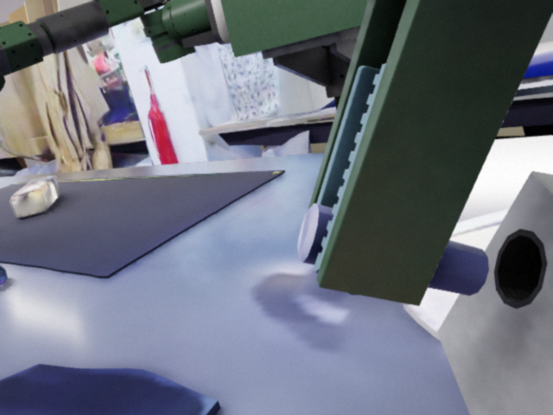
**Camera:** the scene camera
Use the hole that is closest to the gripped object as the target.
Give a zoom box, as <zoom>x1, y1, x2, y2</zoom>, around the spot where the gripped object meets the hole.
<zoom>383, 220, 553, 390</zoom>
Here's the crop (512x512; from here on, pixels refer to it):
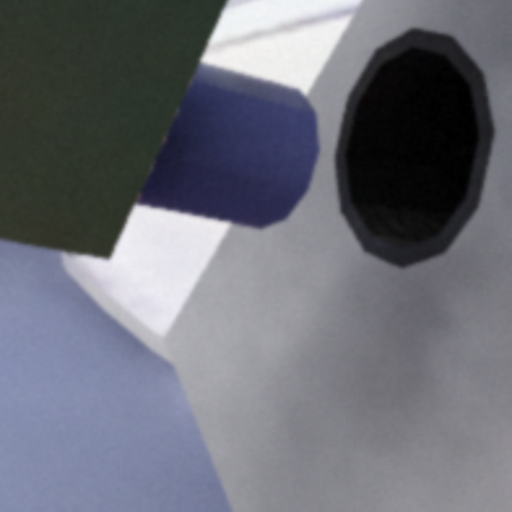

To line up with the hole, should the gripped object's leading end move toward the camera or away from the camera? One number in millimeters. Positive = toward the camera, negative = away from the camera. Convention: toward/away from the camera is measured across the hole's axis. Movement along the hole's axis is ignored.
-3.9

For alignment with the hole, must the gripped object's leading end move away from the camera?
yes

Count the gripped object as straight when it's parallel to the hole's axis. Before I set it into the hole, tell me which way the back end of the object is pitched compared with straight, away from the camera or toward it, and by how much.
Toward the camera by 3°

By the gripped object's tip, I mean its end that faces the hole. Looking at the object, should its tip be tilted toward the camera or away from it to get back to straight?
toward

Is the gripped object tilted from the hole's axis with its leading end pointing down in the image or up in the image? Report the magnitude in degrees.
down, 4 degrees

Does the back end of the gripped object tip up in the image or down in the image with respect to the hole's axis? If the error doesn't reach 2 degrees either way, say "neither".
up
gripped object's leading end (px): (280, 157)
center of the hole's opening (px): (407, 147)
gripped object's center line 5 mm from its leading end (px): (228, 146)
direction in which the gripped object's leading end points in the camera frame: [0.96, 0.22, 0.16]
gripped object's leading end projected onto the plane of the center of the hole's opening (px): (434, 179)
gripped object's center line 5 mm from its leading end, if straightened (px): (225, 150)
